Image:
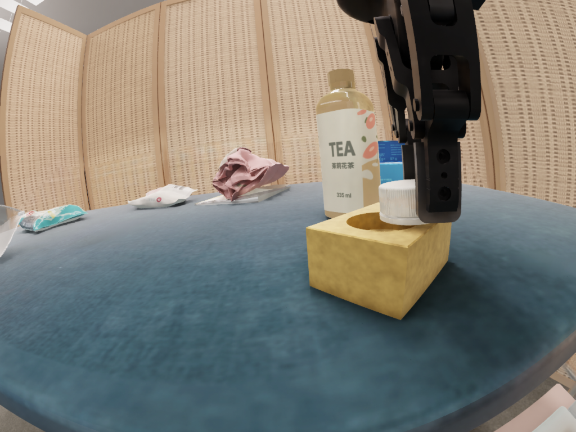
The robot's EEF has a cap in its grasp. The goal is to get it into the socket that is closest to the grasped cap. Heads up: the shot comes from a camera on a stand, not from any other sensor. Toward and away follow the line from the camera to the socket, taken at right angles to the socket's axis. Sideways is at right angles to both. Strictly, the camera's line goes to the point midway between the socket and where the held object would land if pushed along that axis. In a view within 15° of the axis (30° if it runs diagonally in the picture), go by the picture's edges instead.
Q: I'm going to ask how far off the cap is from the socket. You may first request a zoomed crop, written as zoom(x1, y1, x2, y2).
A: zoom(320, 110, 530, 320)
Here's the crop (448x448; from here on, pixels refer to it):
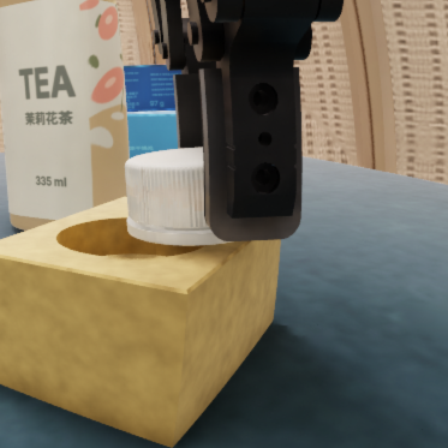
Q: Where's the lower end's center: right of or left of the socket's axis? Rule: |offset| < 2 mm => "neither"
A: right
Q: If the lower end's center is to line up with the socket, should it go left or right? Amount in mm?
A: 16.8 mm left
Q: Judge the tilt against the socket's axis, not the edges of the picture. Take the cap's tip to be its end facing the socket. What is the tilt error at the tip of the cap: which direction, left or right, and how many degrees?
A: Right, 4°
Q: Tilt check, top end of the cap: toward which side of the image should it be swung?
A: Right
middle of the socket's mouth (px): (134, 235)
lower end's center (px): (196, 225)
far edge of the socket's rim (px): (138, 217)
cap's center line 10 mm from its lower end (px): (195, 188)
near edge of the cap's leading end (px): (200, 246)
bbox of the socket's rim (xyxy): [56, 217, 211, 258]
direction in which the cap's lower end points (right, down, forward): [0.15, 0.97, 0.20]
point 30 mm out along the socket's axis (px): (131, 118)
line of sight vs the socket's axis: 75°
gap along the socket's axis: 1.5 mm
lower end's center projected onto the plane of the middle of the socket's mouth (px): (196, 231)
